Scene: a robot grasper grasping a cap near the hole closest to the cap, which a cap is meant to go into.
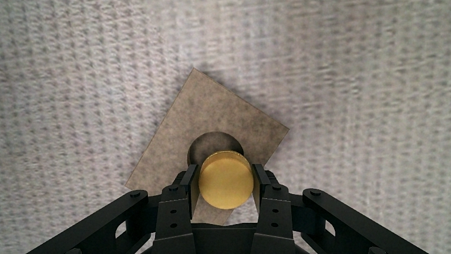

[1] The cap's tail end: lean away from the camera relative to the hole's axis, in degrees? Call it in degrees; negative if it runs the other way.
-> 1
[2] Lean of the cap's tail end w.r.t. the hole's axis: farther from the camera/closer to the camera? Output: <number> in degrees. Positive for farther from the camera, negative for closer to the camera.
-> 1
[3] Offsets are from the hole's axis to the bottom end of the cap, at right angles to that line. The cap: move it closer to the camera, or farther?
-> Closer
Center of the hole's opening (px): (215, 159)
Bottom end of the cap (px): (225, 174)
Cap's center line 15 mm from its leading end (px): (226, 182)
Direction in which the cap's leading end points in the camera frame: [-0.01, -0.19, 0.98]
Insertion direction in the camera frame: [0.00, -0.18, 0.98]
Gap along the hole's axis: 2.8 mm
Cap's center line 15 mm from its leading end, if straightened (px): (226, 182)
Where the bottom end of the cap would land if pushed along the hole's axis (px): (225, 172)
